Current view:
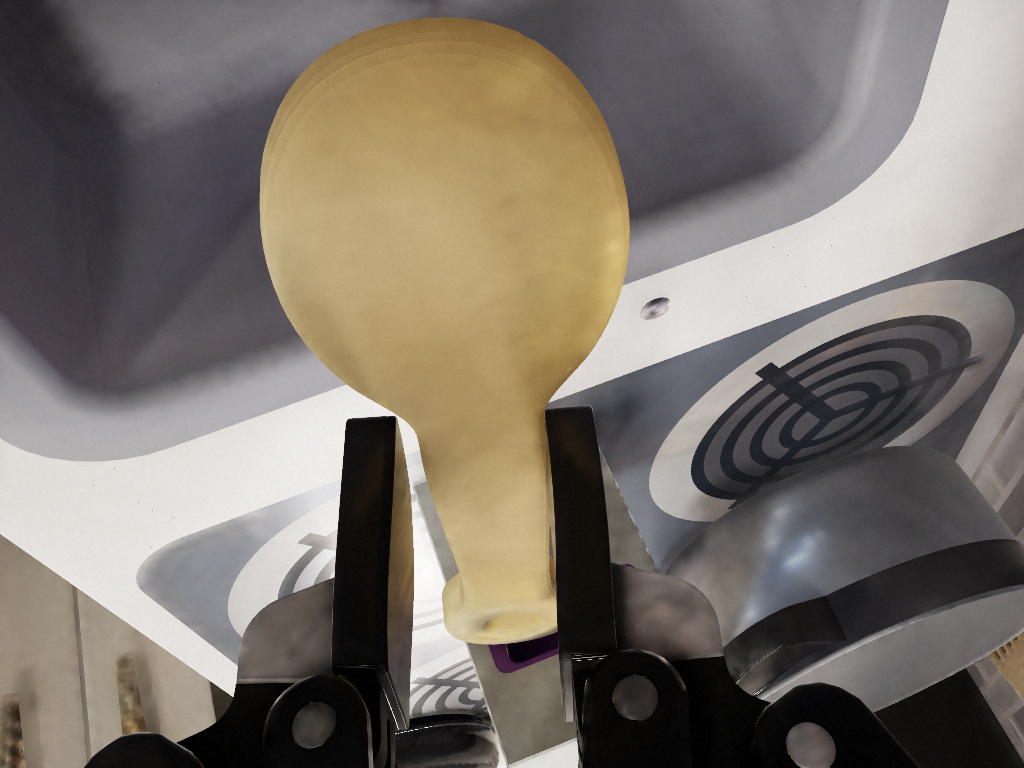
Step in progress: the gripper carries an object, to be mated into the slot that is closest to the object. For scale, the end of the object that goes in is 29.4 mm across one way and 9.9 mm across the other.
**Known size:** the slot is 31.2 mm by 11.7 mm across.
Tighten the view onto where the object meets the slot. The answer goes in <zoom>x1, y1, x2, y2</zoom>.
<zoom>360, 378, 750, 768</zoom>
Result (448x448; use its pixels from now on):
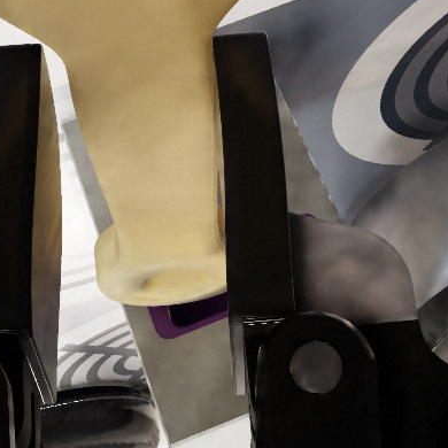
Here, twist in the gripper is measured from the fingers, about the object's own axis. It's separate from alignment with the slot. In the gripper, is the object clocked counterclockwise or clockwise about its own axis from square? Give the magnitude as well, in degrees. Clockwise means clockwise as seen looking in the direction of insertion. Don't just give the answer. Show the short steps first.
Across its leading end, its midline runs from (146, 287) to (209, 278)
Square in the fingers, that would run from (146, 285) to (210, 280)
So it's rolled about 4° counterclockwise
So: Counterclockwise, 4°
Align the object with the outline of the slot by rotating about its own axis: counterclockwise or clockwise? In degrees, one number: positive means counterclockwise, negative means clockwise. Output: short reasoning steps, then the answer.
Across its leading end, its midline runs from (146, 287) to (209, 278)
Matched to the slot, that would run from (147, 293) to (208, 271)
So it's rolled about 12° clockwise
So: 12
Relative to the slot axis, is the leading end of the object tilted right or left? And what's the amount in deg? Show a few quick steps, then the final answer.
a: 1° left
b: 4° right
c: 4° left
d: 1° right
Leading end at (178, 282)
50 mm back along its center line: (162, 178)
If it were straight, that would be at (142, 180)
The difference has a component of 20.2 px right
At about 6.26 px/mm, that's 20.2 / 6.26 = 3.2 mm
Its tail end leans asin(3.2 / 50) = 4° that way, so its leading end points left
So: c
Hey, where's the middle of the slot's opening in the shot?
(238, 274)
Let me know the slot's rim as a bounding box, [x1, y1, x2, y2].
[155, 220, 322, 330]
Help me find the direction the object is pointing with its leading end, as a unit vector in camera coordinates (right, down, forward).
[0.05, 0.54, 0.84]
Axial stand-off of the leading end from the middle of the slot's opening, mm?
1.8 mm
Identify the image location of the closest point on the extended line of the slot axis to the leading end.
(237, 271)
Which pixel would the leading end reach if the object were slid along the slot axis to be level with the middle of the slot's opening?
(179, 285)
